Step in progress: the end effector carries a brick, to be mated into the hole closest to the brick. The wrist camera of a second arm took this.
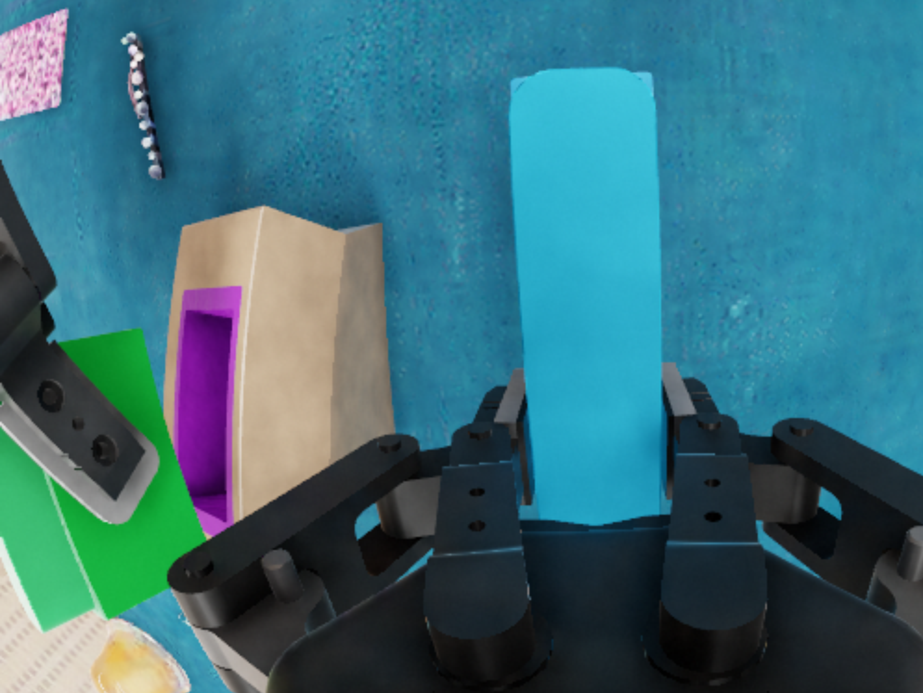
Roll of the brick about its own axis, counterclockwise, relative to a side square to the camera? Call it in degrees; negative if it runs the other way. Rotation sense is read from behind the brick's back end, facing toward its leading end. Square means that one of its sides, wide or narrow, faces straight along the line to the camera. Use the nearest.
-5
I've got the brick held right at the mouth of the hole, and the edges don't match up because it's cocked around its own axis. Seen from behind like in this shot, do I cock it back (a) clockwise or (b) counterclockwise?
a
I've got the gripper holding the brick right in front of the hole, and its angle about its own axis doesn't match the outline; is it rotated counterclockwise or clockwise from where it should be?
It's rotated 12° counterclockwise from where it should be.
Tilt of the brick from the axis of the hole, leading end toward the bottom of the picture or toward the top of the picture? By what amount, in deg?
16 degrees up
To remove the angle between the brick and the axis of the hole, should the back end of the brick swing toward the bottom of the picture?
No
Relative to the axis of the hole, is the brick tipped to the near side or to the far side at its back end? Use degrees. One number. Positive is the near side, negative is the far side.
1
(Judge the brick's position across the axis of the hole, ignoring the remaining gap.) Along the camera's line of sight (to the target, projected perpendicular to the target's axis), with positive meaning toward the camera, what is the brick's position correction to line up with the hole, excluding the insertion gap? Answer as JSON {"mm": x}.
{"mm": -23.0}
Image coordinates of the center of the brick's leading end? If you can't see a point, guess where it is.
(152, 450)
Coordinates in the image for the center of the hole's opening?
(200, 411)
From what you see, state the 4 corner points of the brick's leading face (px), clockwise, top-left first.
(105, 346), (142, 326), (217, 563), (170, 551)
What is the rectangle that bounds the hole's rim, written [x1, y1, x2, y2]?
[178, 309, 233, 523]
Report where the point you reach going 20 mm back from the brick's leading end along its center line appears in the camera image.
(90, 471)
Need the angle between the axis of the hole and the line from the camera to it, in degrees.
62
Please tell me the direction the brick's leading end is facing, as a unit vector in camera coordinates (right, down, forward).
[0.32, -0.10, 0.94]
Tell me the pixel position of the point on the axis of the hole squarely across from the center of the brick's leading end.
(123, 406)
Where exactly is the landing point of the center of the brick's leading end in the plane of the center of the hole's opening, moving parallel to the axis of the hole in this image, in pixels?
(236, 449)
